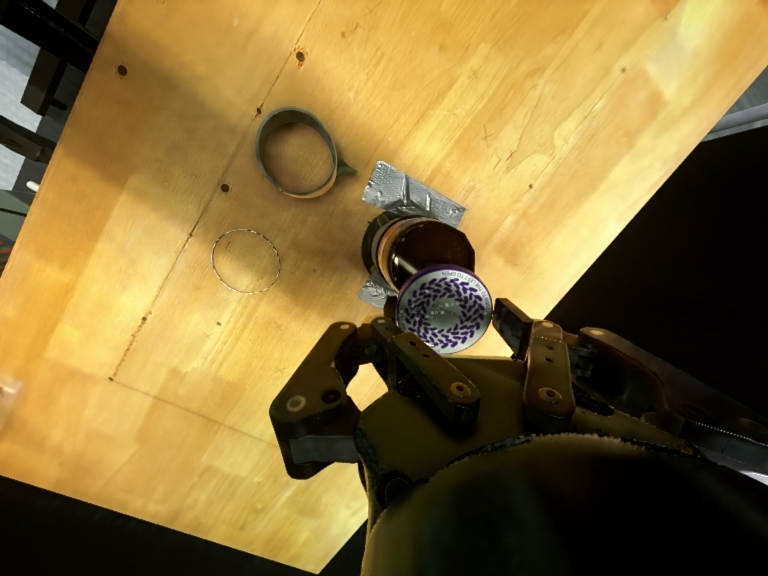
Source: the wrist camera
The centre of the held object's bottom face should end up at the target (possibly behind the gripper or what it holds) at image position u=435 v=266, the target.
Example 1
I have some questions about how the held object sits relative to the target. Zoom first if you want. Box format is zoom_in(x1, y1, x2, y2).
zoom_in(300, 170, 550, 420)
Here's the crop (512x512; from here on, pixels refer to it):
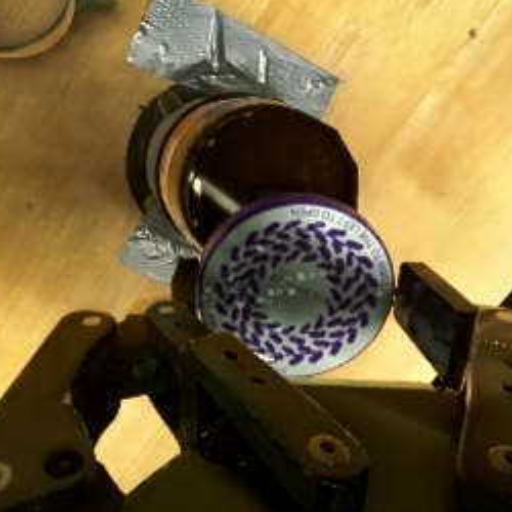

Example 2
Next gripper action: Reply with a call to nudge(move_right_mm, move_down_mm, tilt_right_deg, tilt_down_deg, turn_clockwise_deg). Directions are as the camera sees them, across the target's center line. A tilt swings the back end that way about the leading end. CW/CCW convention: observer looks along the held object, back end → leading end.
nudge(-3.7, -29.8, 9, -4, 0)
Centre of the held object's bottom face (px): [290, 284]
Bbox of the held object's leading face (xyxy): [195, 191, 387, 366]
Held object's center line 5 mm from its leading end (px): [292, 290]
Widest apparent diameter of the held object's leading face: 194 px
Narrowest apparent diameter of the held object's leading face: 173 px
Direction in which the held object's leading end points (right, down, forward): [0.07, -0.31, 0.95]
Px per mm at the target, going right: 2.8
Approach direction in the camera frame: [-0.09, -0.24, 0.97]
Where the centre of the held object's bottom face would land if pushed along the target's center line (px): [283, 277]
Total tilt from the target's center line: 10 degrees
